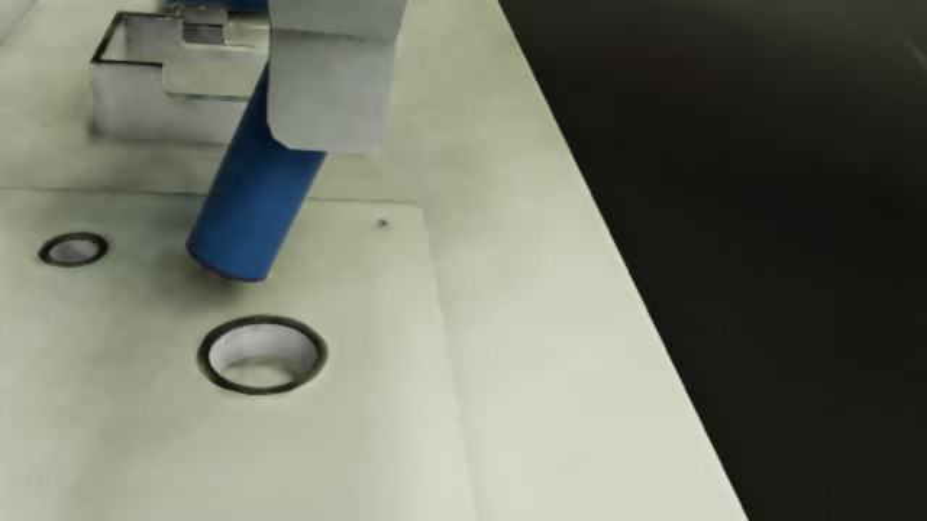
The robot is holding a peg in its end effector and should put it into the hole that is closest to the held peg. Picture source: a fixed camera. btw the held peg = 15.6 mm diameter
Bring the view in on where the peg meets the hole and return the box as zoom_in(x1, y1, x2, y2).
zoom_in(50, 100, 410, 460)
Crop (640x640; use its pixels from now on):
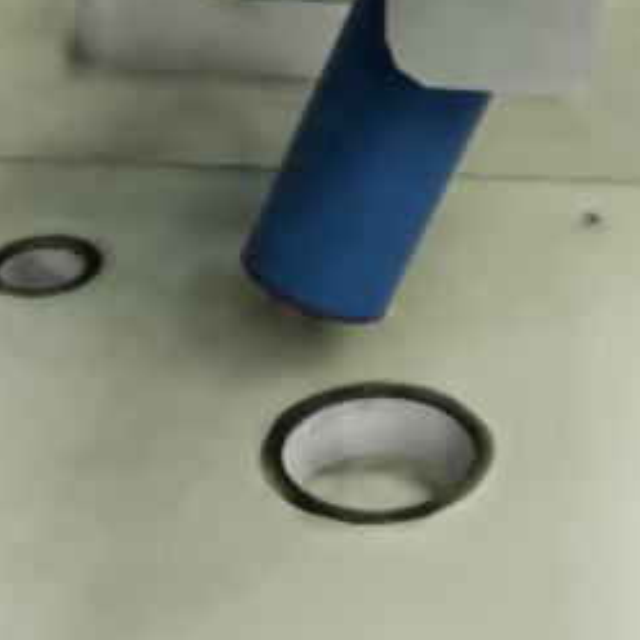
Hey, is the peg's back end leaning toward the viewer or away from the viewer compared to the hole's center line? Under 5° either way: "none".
Away
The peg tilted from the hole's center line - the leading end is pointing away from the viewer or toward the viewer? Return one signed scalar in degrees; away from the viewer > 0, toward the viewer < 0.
-8
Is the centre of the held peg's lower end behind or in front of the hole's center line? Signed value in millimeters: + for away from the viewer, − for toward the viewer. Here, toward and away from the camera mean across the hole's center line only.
13.1
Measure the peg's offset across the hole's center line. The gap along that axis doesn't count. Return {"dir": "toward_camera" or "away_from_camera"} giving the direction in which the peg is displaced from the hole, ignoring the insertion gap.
{"dir": "away_from_camera"}
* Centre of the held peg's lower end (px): (312, 284)
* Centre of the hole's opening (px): (379, 448)
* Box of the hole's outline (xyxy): [282, 392, 474, 509]
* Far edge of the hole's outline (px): (377, 391)
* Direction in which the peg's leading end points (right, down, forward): [-0.47, 0.83, 0.29]
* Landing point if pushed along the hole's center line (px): (315, 372)
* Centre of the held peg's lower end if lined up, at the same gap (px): (379, 358)
